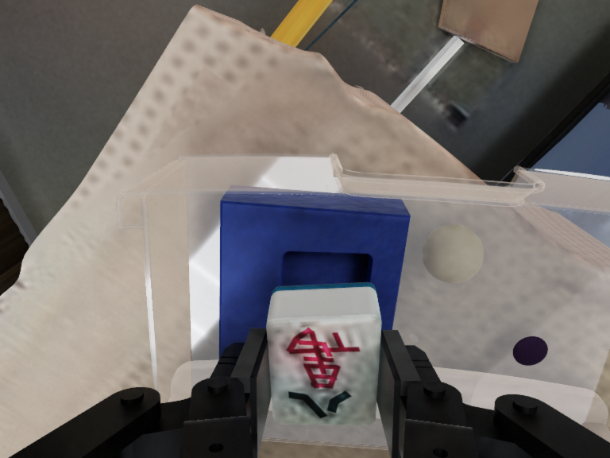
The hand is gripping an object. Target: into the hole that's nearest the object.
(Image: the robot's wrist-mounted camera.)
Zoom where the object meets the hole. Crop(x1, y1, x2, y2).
crop(170, 178, 450, 458)
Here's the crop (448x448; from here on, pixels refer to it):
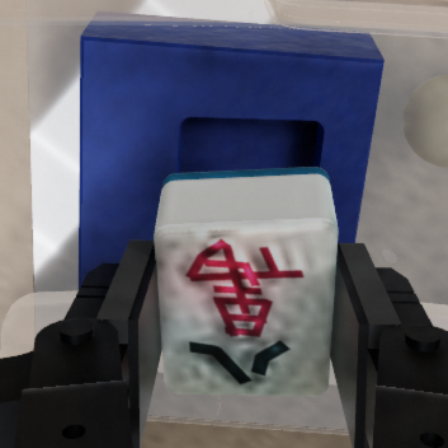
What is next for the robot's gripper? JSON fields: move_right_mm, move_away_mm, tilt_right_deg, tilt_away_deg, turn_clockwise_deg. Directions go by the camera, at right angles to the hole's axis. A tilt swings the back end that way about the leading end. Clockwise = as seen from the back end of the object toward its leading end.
{"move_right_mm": -0.1, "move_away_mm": 2.2, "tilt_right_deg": 0, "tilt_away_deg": -6, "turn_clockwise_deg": 5}
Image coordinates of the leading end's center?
[245, 252]
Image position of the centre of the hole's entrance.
[244, 199]
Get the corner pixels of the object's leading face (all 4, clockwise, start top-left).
[161, 164], [329, 164], [320, 330], [172, 329]
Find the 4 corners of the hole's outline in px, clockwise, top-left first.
[180, 110], [325, 122], [304, 282], [170, 271]
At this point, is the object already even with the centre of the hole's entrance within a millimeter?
No
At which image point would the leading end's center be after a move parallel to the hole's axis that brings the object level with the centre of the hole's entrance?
[245, 192]
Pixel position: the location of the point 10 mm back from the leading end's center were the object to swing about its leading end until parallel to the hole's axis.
[245, 279]
